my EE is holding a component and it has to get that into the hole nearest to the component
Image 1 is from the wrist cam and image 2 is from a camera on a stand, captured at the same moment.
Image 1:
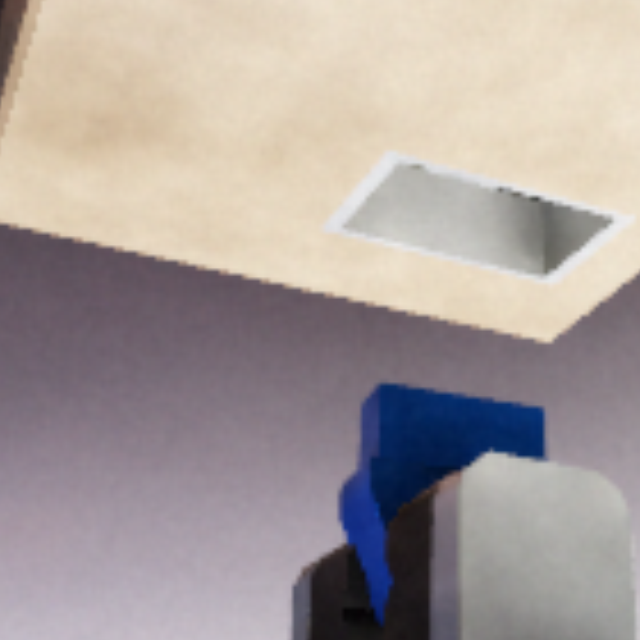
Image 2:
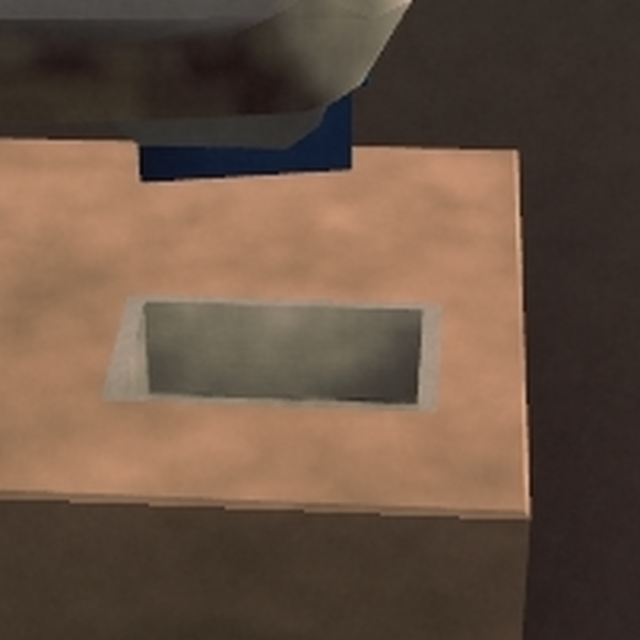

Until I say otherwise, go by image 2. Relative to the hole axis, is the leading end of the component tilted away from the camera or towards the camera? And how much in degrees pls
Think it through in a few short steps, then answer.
If it were straight, the component would be seen about 59° from end-on
It's seen about 59° from end-on
Its rear end leans 59 - 59 = 0°
Answer: 0 degrees

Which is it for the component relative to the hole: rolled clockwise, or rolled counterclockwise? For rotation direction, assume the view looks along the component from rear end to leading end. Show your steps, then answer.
Across its leading end, its midline runs from (139, 163) to (351, 151)
Matched to the hole, that would run from (140, 156) to (351, 157)
So it's rolled about 7° counterclockwise
Answer: Counterclockwise

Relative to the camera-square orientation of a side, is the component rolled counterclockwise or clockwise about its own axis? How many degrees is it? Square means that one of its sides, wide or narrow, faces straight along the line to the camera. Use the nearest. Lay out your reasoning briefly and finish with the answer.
Across its leading end, its midline runs from (139, 163) to (351, 151)
Square to the camera, that would run from (139, 161) to (351, 152)
So it's rolled about 2° counterclockwise
Answer: Counterclockwise, 2 degrees

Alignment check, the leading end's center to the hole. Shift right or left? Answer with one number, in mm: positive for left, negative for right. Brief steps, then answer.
Leading end at (245, 157), hole at (275, 351)
Gap along the axis ≈ 21.1 mm
Pushed straight in, it lands at (247, 361)
Its miss has a component of 28.3 px left
Scale that way ≈ 11.21 px/mm
Offset = 28.3 / 11.21 = 2.5 mm
Answer: -2.5
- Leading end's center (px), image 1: (452, 406)
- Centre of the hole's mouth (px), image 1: (477, 223)
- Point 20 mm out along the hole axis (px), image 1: (481, 394)
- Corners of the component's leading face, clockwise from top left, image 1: (378, 381), (545, 407), (521, 430), (360, 405)
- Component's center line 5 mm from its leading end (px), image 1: (452, 452)
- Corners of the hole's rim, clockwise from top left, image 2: (139, 300), (422, 309), (420, 404), (122, 393)
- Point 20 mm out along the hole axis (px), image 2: (275, 157)
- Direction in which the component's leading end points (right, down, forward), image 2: [0.07, 0.82, 0.57]
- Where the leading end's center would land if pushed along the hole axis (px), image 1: (450, 226)

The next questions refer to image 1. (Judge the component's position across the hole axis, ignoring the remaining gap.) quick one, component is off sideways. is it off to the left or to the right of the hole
to the left

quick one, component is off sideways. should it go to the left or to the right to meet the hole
to the right

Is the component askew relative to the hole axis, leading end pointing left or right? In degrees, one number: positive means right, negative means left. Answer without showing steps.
1

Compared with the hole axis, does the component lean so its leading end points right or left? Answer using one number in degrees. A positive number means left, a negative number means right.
-1
